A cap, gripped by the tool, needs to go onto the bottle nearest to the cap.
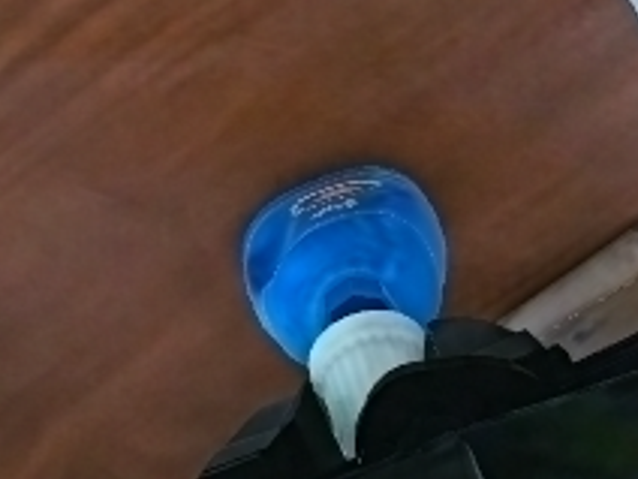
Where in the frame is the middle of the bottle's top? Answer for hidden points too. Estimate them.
(362, 328)
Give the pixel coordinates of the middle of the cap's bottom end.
(367, 353)
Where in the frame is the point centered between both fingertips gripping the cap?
(387, 404)
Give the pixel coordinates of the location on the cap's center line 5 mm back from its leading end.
(372, 369)
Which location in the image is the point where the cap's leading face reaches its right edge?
(425, 337)
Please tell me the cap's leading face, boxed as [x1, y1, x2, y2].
[307, 307, 425, 395]
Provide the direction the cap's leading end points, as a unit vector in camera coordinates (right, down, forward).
[-0.25, -0.51, 0.82]
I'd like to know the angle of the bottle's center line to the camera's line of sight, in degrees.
19
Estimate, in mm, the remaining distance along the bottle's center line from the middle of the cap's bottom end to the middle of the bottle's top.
26.0 mm
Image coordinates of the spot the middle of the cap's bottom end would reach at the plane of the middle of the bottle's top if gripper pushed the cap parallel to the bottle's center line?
(359, 317)
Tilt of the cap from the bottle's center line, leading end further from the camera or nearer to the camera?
Nearer
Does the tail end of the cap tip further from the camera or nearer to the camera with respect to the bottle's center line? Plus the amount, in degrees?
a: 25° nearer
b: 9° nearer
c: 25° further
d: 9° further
c
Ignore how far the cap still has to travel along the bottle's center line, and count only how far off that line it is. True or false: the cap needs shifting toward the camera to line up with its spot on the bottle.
False
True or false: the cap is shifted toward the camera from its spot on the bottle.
True
